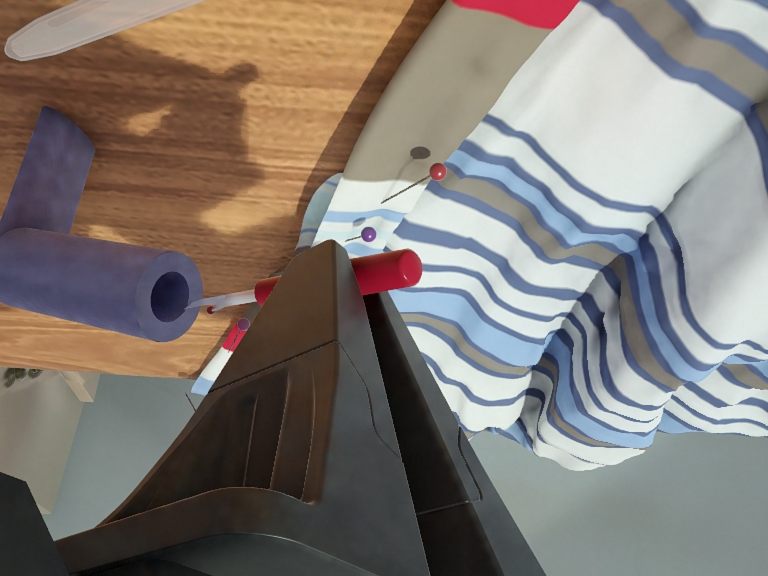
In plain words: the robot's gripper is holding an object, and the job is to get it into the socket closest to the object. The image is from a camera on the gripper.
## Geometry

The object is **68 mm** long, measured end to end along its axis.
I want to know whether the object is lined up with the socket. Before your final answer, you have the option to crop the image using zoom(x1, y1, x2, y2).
zoom(110, 240, 270, 400)
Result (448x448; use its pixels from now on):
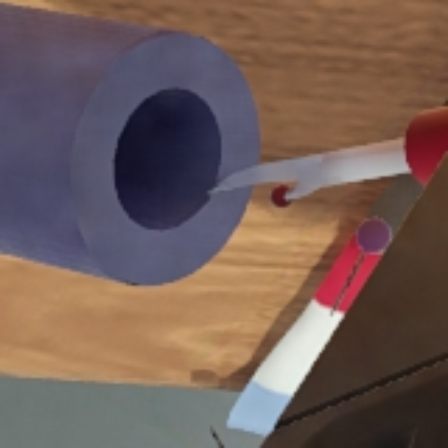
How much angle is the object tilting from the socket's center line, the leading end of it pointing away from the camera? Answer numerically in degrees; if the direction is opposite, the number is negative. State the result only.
13
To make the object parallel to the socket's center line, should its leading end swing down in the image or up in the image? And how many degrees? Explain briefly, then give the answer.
Leading end at (206, 189)
20 mm back along its center line: (360, 161)
If it were straight, that would be at (392, 228)
The difference has a component of 58.5 px up in the image
At about 12.96 px/mm, that's 58.5 / 12.96 = 4.5 mm
Its back end leans asin(4.5 / 20) = 13° that way, so its leading end points down in the image
=> Up, 13°
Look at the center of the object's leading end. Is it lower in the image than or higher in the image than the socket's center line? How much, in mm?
Lower, 1.8 mm
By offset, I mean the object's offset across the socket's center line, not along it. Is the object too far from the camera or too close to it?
Too far from the camera, by 4.0 mm.
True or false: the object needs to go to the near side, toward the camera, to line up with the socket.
True
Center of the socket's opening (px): (169, 160)
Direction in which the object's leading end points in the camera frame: [-0.75, 0.12, 0.65]
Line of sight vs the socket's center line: 45°
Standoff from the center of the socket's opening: 0.7 mm
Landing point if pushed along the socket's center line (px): (199, 188)
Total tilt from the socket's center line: 18°
